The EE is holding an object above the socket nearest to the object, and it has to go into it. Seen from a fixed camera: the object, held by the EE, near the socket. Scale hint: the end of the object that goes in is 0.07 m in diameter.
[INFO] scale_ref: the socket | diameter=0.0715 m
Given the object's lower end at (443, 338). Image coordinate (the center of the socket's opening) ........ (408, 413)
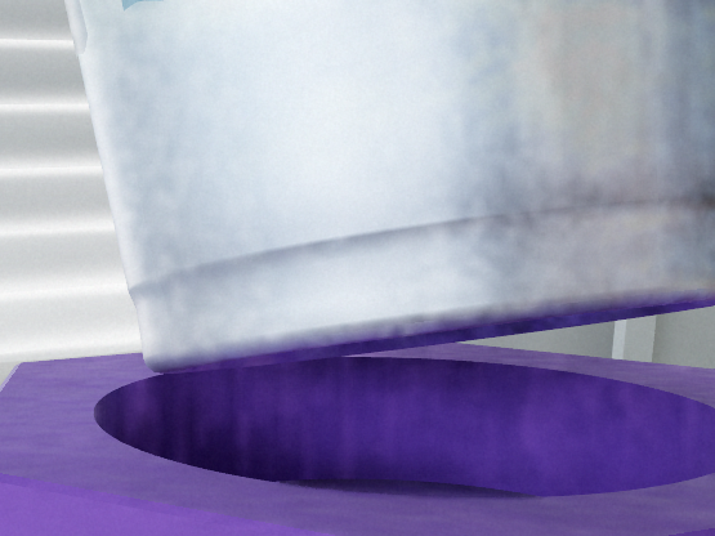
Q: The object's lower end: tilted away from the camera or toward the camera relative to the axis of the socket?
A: Toward
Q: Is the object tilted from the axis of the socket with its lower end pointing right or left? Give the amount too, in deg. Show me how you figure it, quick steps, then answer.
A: Lower end at (443, 338)
30 mm back along its center line: (413, 70)
If it were straight, that would be at (461, 60)
The difference has a component of 47.1 px left
At about 9.43 px/mm, that's 47.1 / 9.43 = 5.0 mm
Its top leans asin(5.0 / 30) = 10° that way, so its lower end points right
So: Right, 10°
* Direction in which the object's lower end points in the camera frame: [0.12, 0.99, 0.05]
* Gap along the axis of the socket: 8.6 mm
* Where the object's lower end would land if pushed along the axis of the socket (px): (438, 413)
